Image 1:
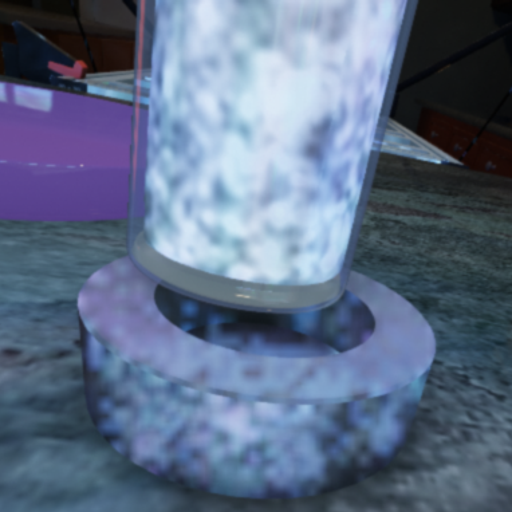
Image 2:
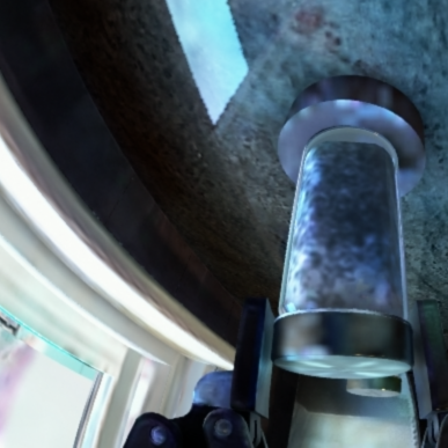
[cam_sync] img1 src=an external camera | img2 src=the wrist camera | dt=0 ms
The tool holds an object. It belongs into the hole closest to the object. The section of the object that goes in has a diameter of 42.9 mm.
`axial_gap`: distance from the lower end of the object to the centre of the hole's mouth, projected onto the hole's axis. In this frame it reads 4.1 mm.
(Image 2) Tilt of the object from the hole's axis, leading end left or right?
left
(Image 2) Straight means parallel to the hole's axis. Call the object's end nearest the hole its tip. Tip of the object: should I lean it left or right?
Right.
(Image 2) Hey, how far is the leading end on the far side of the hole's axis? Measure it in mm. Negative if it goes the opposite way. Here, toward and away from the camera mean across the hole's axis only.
-6.7
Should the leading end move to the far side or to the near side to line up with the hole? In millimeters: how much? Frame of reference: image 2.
6.7 mm to the far side
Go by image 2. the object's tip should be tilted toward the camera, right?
no
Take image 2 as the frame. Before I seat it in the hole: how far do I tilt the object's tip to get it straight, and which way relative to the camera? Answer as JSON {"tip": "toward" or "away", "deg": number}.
{"tip": "away", "deg": 2}
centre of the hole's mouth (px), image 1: (269, 302)
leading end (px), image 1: (239, 276)
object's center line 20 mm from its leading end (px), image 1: (255, 172)
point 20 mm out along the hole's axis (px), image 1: (281, 203)
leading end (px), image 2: (349, 158)
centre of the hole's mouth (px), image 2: (350, 162)
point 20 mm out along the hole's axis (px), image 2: (344, 194)
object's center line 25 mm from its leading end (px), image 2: (347, 202)
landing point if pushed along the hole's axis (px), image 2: (350, 151)
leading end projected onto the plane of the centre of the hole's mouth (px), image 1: (237, 294)
